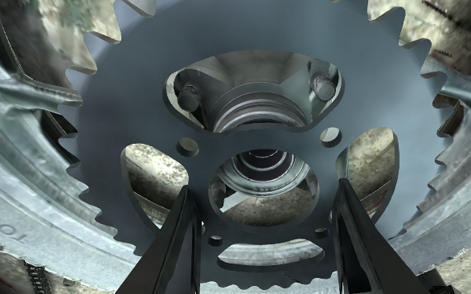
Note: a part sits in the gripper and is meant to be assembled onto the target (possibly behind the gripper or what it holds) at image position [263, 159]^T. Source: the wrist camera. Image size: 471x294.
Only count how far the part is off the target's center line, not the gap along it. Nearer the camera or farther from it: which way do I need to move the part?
Nearer the camera.
